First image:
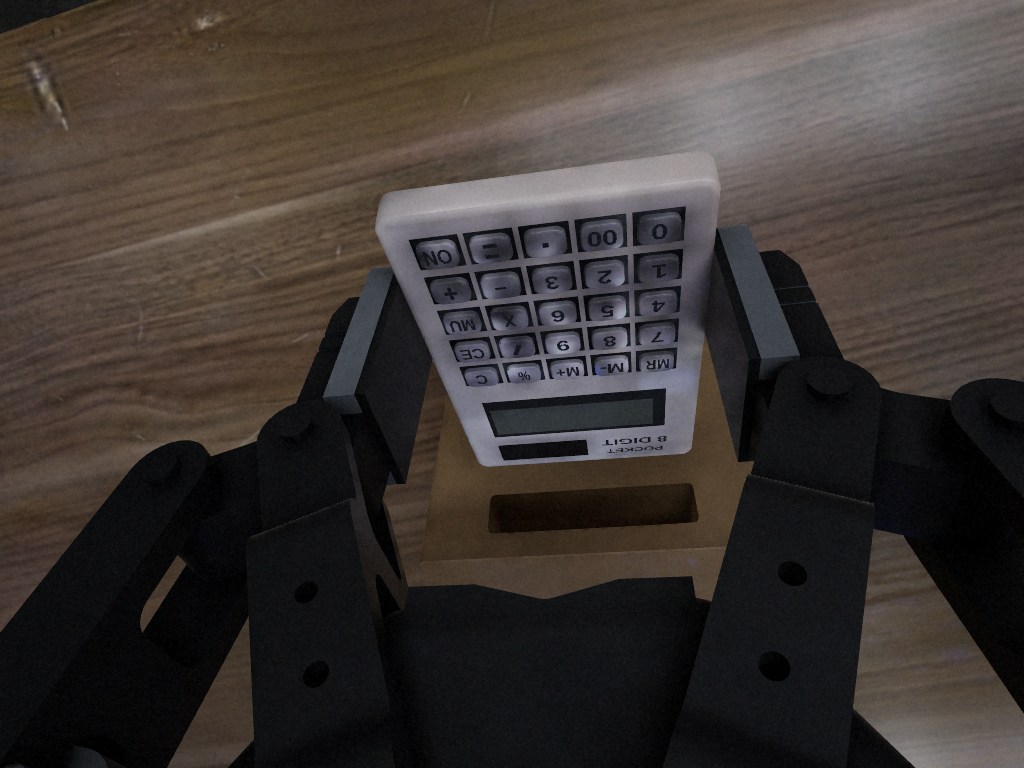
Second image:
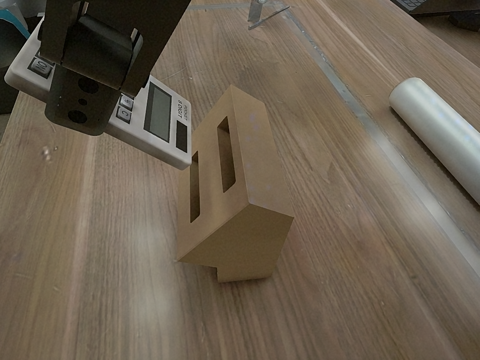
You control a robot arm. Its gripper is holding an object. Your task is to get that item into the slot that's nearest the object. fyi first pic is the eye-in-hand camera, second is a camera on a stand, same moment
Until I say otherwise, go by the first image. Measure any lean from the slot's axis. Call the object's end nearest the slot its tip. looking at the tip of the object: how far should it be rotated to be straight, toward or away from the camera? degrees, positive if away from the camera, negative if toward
-10.7°
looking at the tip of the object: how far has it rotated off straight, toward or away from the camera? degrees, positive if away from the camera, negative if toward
+10.7°
